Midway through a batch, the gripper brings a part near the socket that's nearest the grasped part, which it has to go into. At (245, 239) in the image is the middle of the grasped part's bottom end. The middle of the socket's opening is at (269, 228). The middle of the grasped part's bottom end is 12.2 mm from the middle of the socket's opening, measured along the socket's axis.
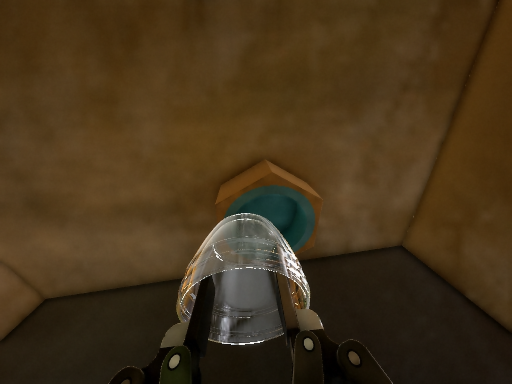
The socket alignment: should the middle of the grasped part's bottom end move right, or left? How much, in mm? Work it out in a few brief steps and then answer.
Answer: Leading end at (245, 239), socket at (269, 228)
Gap along the axis ≈ 12.2 mm
Pushed straight in, it lands at (245, 231)
Its miss has a component of 24.6 px left
Scale that way ≈ 0.93 px/mm
Offset = 24.6 / 0.93 = 26.5 mm
=> Right, 26.5 mm

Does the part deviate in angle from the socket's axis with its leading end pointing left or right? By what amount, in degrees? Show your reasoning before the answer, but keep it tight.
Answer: Leading end at (245, 239)
50 mm back along its center line: (244, 288)
If it were straight, that would be at (247, 288)
The difference has a component of 2.3 px left
At about 1.41 px/mm, that's 2.3 / 1.41 = 1.6 mm
Its rear end leans asin(1.6 / 50) = 2° that way, so its leading end points right
=> Right, 2°

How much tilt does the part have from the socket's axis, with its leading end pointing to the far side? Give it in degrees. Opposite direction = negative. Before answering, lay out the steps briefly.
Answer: If it were straight, the part would be seen about 42° from end-on
It's seen about 42° from end-on
Its rear end leans 42 - 42 = 0°
=> 0
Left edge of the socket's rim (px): (231, 233)
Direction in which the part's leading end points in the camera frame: [-0.05, -0.42, 0.90]
